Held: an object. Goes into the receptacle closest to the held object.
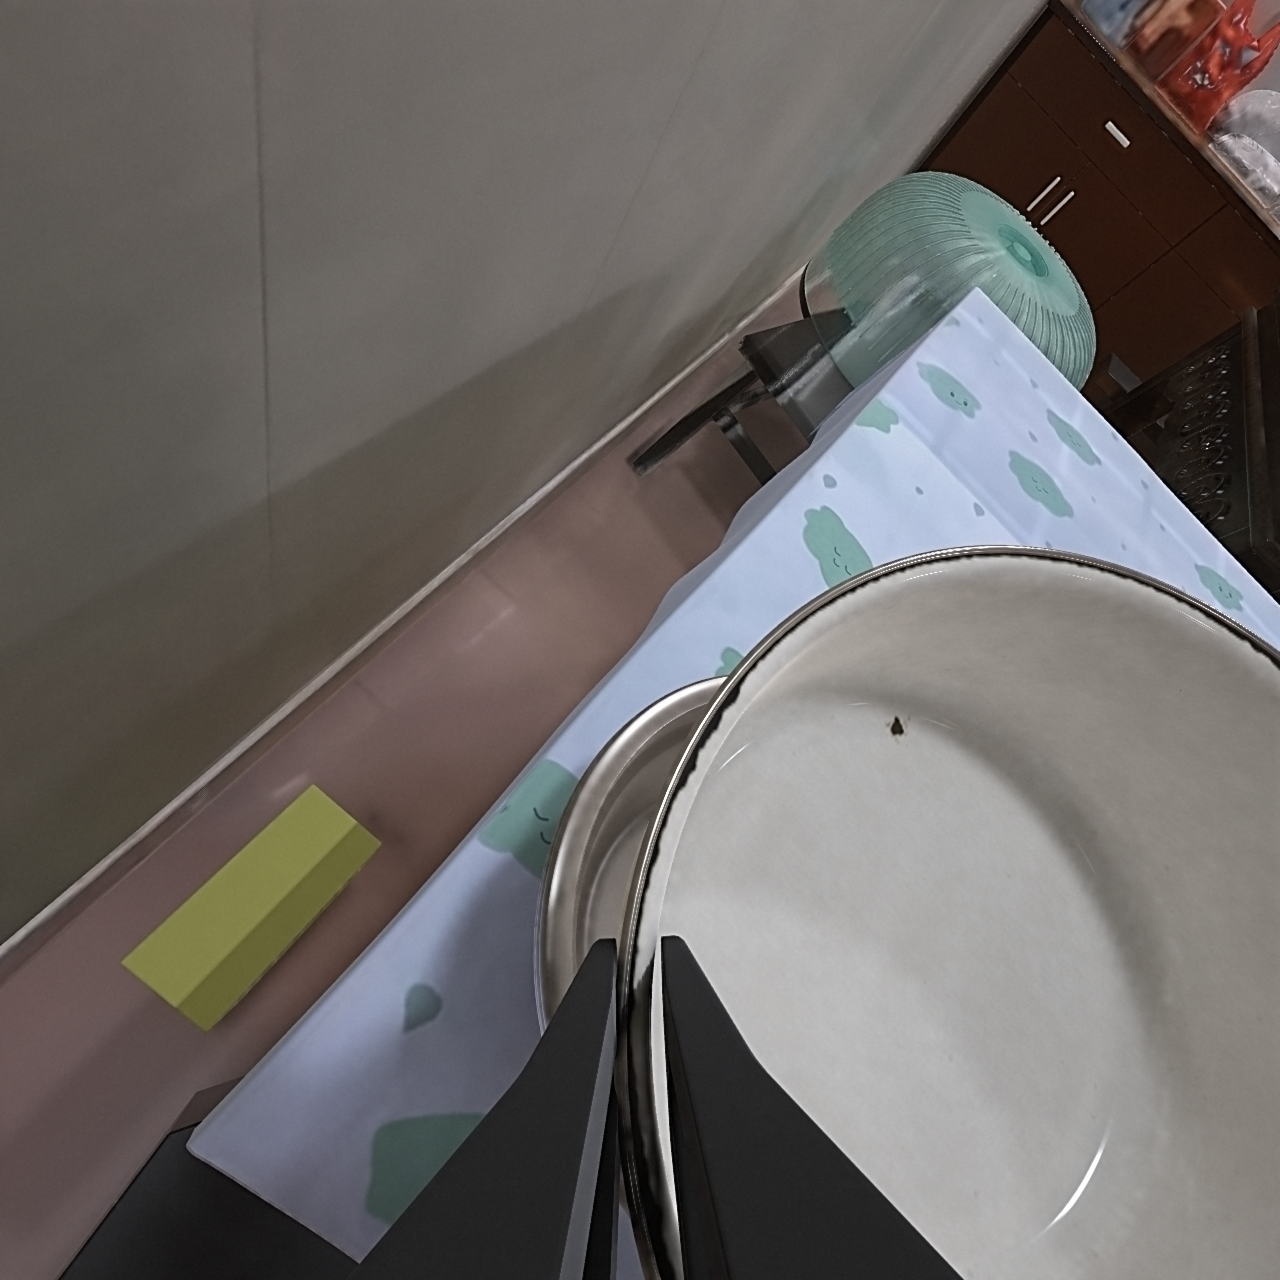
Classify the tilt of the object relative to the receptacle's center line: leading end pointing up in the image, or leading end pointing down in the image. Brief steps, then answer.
Leading end at (893, 961)
50 mm back along its center line: (1040, 994)
If it were straight, that would be at (1089, 963)
The difference has a component of 30.2 px down in the image
At about 6.24 px/mm, that's 30.2 / 6.24 = 4.8 mm
Its tail end leans asin(4.8 / 50) = 6° that way, so its leading end points up in the image
So: up
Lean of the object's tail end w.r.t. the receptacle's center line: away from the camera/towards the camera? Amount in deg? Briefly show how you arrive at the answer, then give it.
If it were straight, the object would be seen about 45° from end-on
It's seen about 30° from end-on
Its tail end leans 45 - 30 = 15° towards the camera, so its leading end points away from the camera
So: 15 degrees towards
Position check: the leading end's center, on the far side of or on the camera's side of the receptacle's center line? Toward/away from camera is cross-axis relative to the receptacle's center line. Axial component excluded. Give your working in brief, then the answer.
Leading end at (893, 961), receptacle at (808, 932)
Gap along the axis ≈ 48.9 mm
Pushed straight in, it lands at (776, 959)
Its miss has a component of 34.4 px towards the camera
Scale that way ≈ 2.54 px/mm
Offset = 34.4 / 2.54 = 13.5 mm
So: camera's side
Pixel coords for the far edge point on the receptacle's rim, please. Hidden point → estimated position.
(985, 932)
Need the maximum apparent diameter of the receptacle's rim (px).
578
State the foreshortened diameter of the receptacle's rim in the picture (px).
415
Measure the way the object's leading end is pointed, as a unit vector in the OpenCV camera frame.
[-0.18, 0.33, 0.93]
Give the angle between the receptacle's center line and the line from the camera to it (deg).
39
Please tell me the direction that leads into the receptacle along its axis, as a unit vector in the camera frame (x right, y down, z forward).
[-0.43, 0.39, 0.81]
